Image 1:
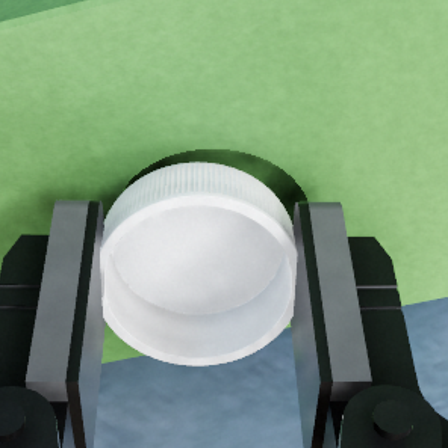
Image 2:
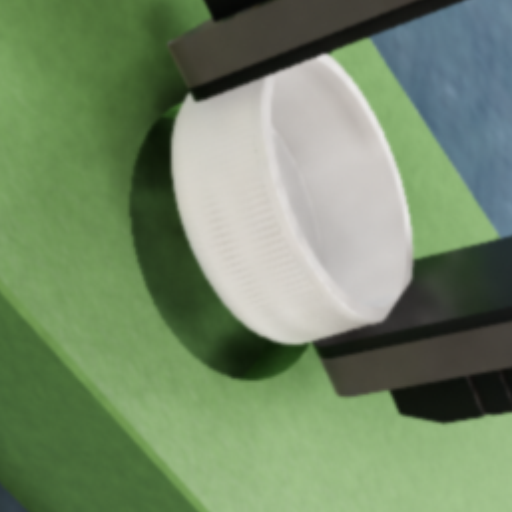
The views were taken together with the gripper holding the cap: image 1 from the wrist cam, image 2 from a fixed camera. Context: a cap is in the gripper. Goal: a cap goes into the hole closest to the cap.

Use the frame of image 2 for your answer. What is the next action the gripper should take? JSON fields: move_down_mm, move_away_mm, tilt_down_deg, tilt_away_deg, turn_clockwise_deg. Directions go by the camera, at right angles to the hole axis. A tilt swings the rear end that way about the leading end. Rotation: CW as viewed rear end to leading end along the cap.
{"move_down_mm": 2.2, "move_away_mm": 0.9, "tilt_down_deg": 3, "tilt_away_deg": -11, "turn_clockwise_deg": 0}

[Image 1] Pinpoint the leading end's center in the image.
(198, 239)

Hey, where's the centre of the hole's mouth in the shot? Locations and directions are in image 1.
(212, 226)

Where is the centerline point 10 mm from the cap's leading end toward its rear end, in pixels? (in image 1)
(198, 274)

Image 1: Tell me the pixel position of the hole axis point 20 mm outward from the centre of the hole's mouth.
(213, 315)

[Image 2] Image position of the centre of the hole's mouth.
(235, 238)

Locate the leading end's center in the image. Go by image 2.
(244, 215)

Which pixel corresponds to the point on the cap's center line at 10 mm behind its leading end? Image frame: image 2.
(319, 188)

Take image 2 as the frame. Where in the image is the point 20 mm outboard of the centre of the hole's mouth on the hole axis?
(372, 198)

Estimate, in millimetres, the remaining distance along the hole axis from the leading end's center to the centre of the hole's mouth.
3.0 mm

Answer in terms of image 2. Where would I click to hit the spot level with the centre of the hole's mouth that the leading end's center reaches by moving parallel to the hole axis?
(224, 221)

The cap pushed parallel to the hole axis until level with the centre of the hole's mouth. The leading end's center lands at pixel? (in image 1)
(198, 227)
